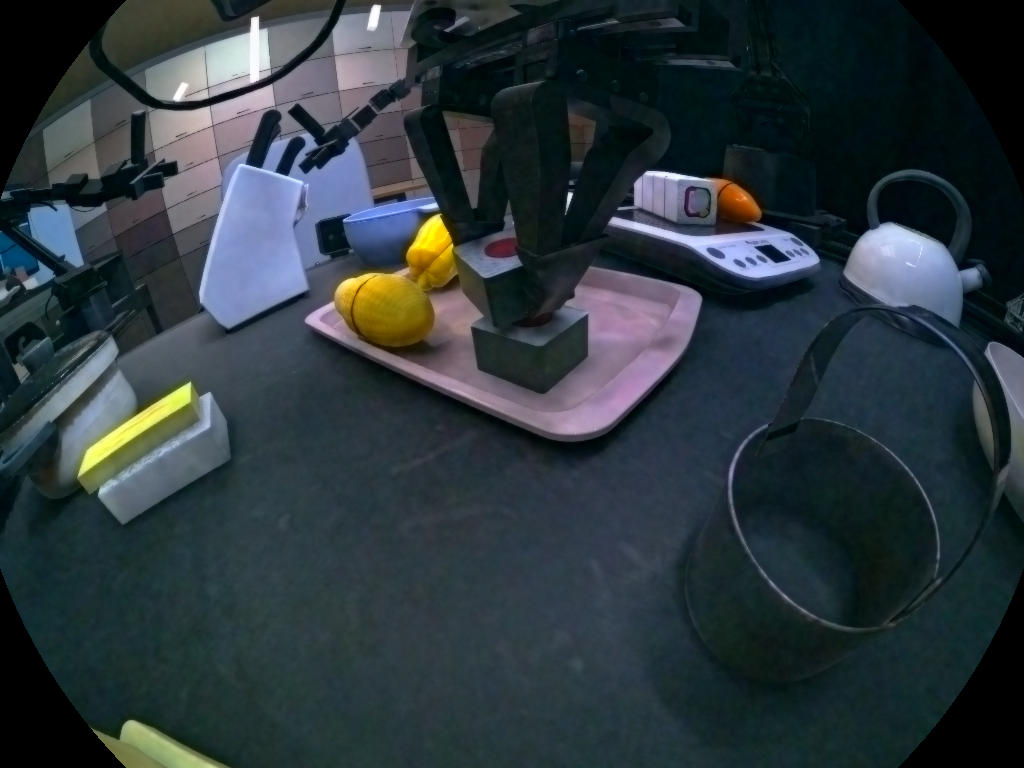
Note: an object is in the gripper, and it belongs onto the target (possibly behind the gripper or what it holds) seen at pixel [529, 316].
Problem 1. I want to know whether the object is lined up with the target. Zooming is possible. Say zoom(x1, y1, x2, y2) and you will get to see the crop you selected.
zoom(380, 160, 610, 390)
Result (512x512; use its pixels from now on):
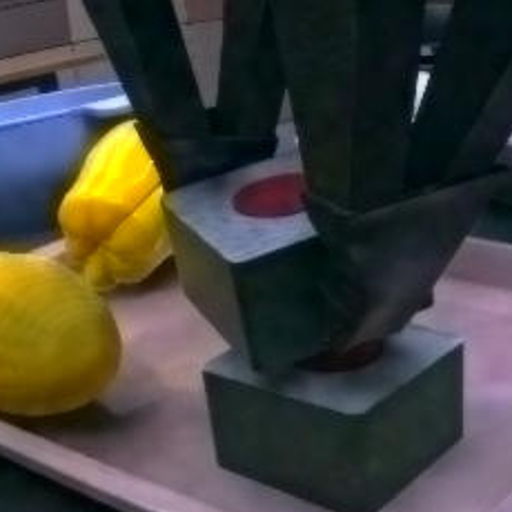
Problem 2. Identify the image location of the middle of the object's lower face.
(303, 298)
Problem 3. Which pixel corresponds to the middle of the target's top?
(333, 347)
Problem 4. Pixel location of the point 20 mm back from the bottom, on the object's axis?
(286, 202)
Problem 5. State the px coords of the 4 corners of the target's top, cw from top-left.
(194, 364), (315, 298), (470, 333), (357, 413)
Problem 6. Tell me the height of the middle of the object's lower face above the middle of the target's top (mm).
7.7 mm
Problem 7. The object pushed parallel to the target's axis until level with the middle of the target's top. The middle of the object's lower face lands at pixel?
(306, 335)
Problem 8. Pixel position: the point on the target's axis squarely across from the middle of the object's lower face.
(330, 309)
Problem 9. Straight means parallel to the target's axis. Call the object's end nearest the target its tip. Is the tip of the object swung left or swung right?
It's swung right.
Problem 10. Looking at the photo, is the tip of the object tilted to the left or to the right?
To the right.
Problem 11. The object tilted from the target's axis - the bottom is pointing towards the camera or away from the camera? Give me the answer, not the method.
away
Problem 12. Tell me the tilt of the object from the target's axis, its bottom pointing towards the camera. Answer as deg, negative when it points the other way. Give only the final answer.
-9
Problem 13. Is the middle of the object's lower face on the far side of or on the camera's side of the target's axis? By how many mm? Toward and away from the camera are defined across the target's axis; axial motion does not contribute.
far side, 6.4 mm
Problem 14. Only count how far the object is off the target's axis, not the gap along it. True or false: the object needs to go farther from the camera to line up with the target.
False
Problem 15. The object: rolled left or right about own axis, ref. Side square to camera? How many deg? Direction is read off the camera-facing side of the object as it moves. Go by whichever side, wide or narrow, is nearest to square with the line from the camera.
right, 22°
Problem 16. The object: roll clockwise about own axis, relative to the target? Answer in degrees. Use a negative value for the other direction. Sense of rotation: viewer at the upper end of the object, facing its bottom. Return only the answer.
+25
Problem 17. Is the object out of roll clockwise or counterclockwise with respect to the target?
clockwise
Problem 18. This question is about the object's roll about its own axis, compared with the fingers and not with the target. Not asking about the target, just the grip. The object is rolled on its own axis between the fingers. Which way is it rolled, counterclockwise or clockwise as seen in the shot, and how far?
Clockwise, 7°
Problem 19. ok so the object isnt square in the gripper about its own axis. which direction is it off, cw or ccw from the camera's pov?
cw
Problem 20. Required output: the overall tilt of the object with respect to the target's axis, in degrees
10°
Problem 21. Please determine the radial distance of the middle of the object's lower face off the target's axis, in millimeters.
8.1 mm
